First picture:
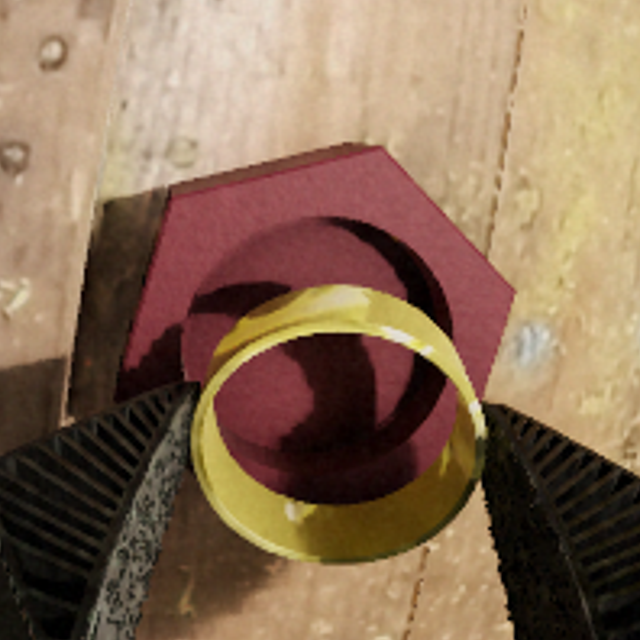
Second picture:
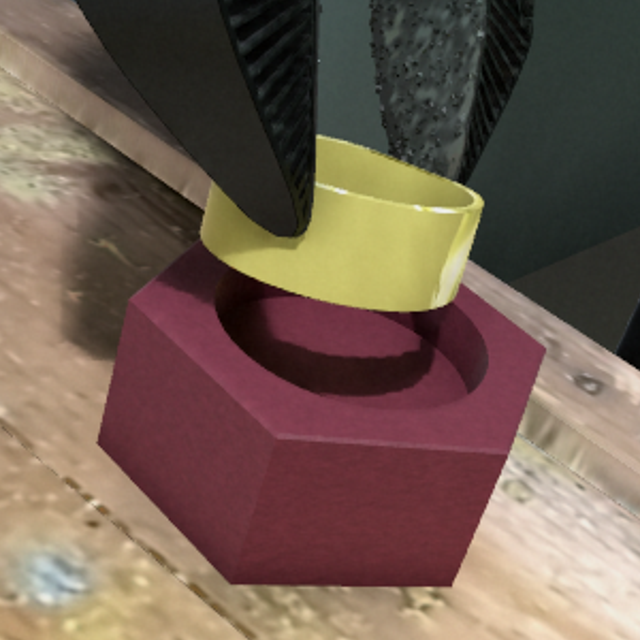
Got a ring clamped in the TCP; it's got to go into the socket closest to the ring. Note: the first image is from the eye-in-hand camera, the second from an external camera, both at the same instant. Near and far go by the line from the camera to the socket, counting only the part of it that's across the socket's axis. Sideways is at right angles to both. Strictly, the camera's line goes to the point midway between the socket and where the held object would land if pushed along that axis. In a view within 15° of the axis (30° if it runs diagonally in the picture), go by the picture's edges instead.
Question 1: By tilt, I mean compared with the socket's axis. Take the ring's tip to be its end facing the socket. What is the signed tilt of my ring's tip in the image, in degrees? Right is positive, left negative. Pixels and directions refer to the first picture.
12°
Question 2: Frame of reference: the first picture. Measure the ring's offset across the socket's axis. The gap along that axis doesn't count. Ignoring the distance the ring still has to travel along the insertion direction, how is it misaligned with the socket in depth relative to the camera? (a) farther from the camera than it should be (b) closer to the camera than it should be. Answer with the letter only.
a
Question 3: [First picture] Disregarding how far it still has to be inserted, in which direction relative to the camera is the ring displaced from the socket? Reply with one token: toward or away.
away
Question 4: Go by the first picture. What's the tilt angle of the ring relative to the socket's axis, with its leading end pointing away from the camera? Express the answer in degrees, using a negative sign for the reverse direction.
-1
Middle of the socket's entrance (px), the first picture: (321, 350)
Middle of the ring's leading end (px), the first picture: (335, 405)
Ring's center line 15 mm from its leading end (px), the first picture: (337, 440)
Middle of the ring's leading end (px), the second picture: (331, 263)
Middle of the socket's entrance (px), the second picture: (356, 323)
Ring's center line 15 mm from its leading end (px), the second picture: (350, 192)
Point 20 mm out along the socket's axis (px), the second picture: (384, 239)
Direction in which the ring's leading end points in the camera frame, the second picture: [-0.30, 0.91, 0.28]
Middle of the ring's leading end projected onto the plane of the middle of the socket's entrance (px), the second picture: (318, 305)
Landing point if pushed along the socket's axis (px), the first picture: (326, 389)
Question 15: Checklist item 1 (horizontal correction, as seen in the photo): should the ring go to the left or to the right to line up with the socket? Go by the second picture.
Right
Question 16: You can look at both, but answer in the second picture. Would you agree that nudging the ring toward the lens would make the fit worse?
No
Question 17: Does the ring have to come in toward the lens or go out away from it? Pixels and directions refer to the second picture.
in
